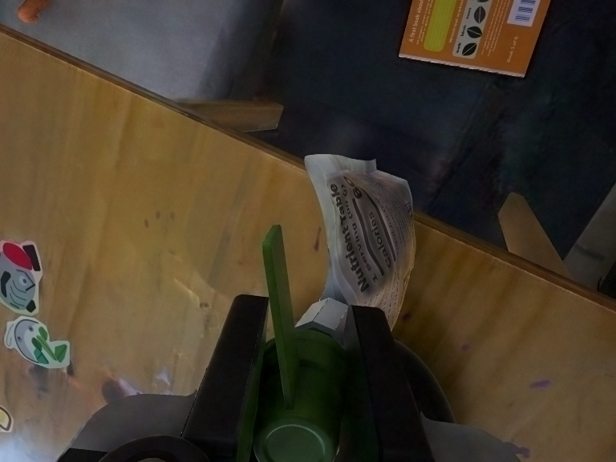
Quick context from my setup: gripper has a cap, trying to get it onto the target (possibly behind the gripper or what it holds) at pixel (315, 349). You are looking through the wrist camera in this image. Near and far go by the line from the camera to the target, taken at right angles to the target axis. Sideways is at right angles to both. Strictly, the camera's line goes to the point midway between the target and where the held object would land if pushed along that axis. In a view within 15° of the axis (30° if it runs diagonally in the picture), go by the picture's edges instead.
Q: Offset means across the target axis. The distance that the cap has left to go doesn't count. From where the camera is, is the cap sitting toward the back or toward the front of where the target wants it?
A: back

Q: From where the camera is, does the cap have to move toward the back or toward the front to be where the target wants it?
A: front

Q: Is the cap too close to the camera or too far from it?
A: Too far

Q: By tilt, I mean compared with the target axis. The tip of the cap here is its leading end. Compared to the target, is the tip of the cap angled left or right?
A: Left.

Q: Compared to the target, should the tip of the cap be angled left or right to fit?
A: Right.
